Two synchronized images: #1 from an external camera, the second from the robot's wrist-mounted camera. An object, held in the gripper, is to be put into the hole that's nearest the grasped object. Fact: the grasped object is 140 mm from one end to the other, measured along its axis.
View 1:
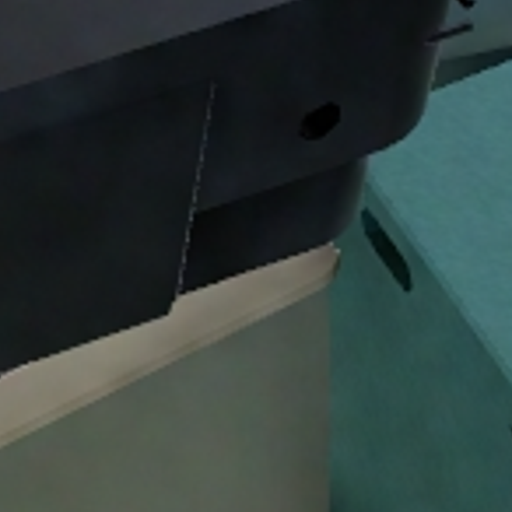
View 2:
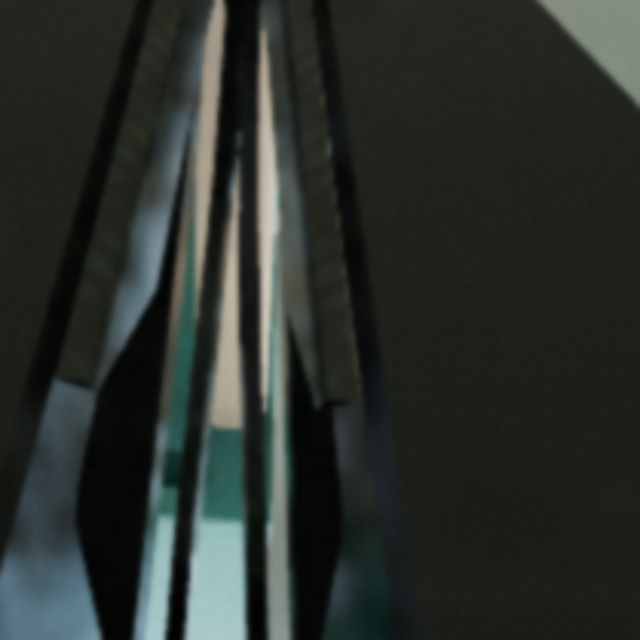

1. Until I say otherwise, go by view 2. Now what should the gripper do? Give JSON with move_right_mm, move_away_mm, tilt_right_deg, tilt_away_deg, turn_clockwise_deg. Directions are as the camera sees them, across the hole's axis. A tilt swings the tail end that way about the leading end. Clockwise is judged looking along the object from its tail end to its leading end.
{"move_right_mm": -4.9, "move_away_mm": -4.5, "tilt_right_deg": 4, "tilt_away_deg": -1, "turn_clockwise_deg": 0}
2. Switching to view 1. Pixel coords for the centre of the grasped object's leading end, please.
(335,247)
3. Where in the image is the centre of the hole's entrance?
(386,250)
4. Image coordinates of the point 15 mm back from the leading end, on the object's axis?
(174,326)
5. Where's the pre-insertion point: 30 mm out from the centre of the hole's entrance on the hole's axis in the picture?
(40,390)
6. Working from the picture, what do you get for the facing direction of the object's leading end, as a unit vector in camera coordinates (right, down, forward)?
[0.88, -0.43, 0.20]
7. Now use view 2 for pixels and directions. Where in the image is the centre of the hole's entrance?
(166,468)
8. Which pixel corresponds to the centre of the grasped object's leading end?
(230,424)
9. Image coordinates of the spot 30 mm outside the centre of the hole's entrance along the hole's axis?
(189,268)
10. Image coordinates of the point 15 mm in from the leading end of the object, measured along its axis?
(232,325)
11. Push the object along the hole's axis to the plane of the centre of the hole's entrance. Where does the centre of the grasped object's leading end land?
(229,434)
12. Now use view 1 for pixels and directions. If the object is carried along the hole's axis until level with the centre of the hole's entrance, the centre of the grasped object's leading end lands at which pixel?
(354,239)
